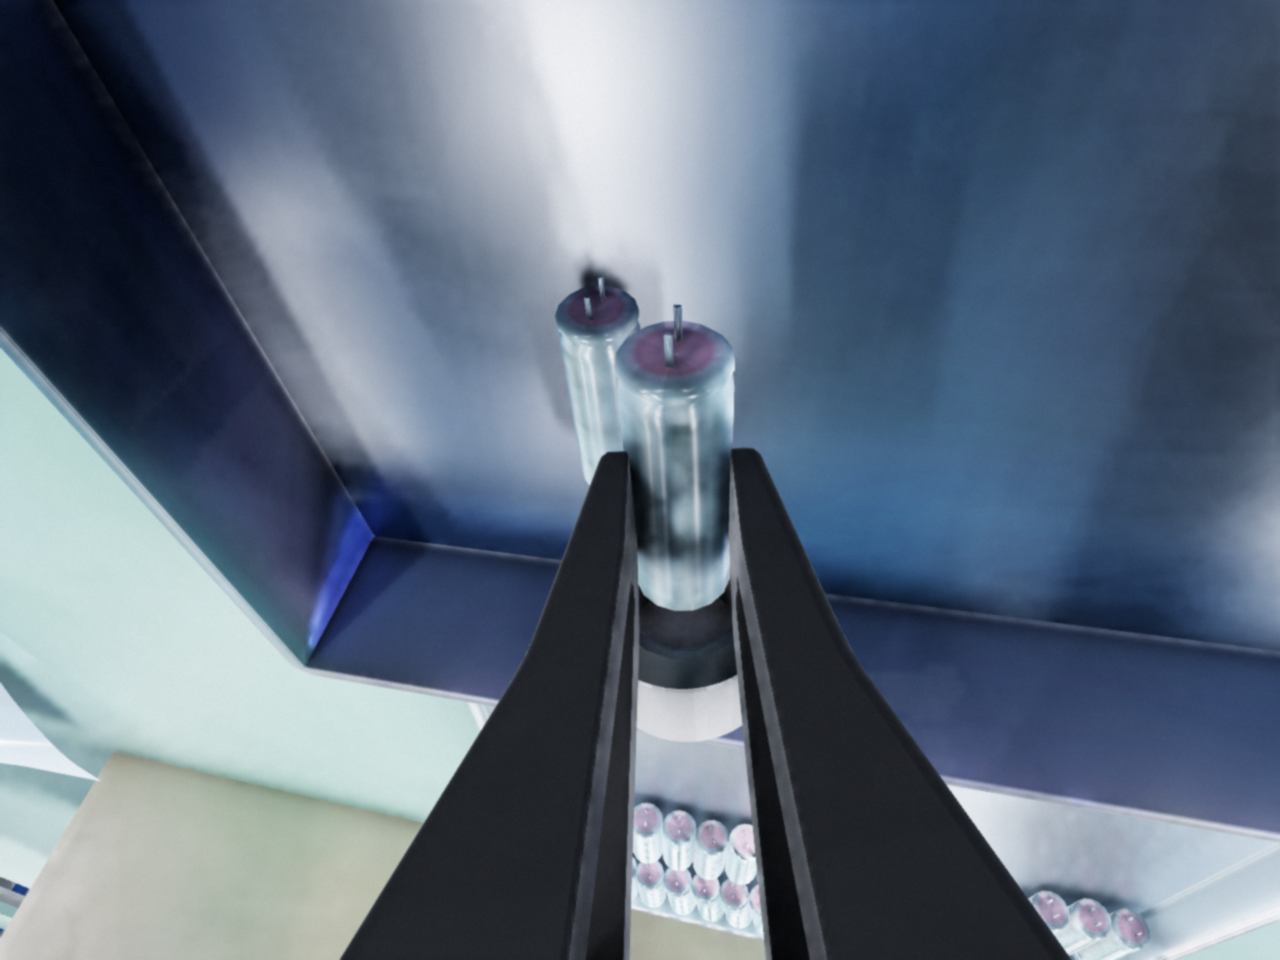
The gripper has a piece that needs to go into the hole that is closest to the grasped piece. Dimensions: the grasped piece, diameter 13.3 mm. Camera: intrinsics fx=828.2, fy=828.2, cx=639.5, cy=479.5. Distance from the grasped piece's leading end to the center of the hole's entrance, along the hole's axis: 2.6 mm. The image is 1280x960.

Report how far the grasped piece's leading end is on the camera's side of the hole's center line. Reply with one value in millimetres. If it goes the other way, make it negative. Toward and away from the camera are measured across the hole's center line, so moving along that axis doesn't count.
-2
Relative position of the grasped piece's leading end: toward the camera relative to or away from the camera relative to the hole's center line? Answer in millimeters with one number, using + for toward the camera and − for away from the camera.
-2
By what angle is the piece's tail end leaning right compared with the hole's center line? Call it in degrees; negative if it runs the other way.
+1
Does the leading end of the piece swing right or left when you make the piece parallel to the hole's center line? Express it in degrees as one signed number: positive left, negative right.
-1
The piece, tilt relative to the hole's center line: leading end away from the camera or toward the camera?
Toward
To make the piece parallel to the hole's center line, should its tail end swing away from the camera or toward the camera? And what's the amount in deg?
5 degrees toward
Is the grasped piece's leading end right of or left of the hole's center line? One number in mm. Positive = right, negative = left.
0
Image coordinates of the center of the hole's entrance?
x=682, y=598
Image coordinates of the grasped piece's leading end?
x=683, y=576
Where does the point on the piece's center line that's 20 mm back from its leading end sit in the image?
x=679, y=480
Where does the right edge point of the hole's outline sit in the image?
x=740, y=594
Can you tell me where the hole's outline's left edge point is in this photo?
x=626, y=602
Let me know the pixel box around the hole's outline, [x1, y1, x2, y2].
[627, 552, 740, 649]
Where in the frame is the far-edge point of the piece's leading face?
x=680, y=541
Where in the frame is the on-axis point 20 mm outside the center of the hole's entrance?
x=676, y=516
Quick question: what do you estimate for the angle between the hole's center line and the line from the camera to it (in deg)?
32
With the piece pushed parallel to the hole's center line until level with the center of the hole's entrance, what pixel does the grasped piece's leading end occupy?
x=683, y=586
